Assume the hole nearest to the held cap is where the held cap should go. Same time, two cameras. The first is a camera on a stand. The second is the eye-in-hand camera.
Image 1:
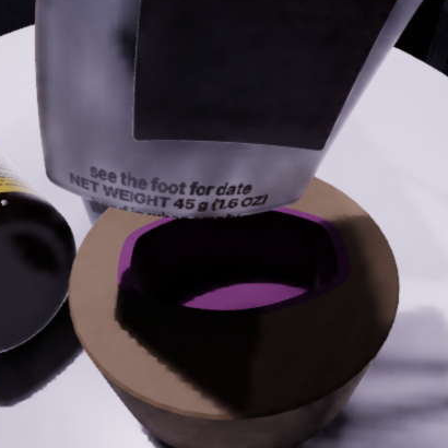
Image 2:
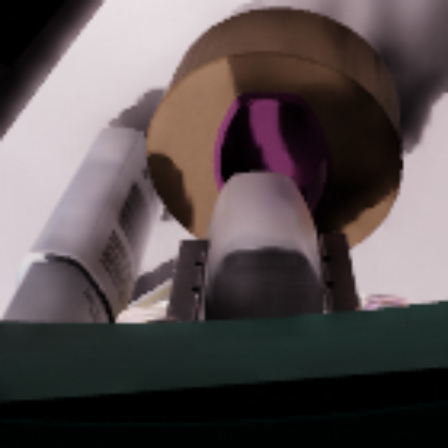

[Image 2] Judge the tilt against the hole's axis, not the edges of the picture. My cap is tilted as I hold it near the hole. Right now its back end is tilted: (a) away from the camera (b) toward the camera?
b
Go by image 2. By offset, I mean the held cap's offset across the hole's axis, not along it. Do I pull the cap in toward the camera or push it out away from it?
Pull it in toward the camera, 9.7 mm.
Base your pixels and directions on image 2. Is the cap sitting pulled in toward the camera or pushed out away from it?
Pushed out away from the camera, 9.7 mm.
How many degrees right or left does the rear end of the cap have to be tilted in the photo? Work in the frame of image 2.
6.1° left.
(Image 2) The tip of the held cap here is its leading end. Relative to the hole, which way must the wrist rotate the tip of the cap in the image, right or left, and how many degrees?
Right, 6.1 degrees
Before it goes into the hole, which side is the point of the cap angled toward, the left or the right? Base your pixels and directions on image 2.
It's angled toward the left.
